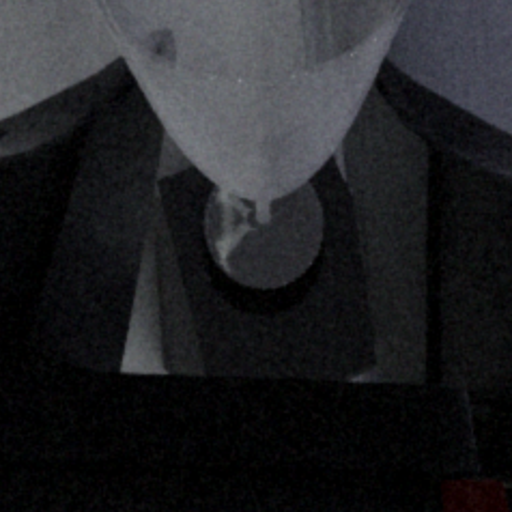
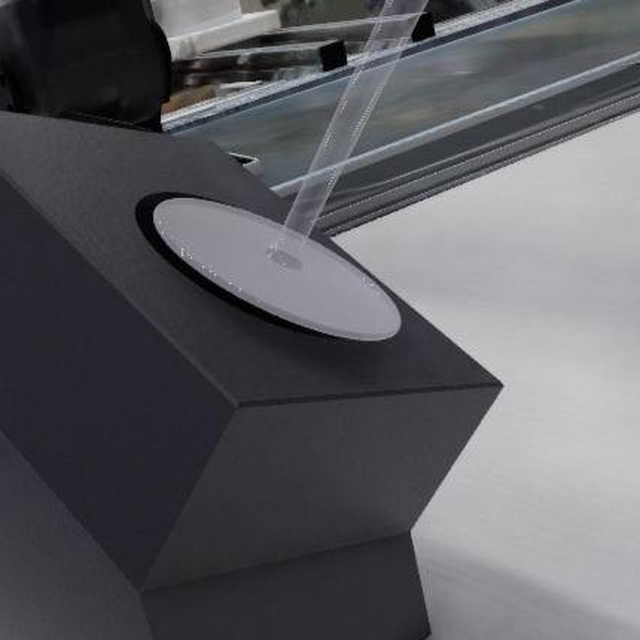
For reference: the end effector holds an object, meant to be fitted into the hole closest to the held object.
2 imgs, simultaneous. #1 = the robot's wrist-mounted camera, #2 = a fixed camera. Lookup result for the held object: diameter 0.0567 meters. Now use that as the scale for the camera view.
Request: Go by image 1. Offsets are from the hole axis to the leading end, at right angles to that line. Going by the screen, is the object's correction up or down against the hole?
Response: The correction is down on the screen.

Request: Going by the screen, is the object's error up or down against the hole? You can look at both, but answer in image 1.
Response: The error is up on the screen.

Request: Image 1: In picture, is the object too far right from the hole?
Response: Yes

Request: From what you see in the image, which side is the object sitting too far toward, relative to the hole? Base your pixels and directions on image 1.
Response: The right

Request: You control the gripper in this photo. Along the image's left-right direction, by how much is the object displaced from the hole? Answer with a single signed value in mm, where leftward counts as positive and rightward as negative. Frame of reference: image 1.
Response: -0.6 mm

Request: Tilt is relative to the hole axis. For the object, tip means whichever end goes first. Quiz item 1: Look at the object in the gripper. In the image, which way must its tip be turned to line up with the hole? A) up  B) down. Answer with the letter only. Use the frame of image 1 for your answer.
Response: B

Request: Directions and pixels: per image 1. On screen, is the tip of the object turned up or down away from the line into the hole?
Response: up
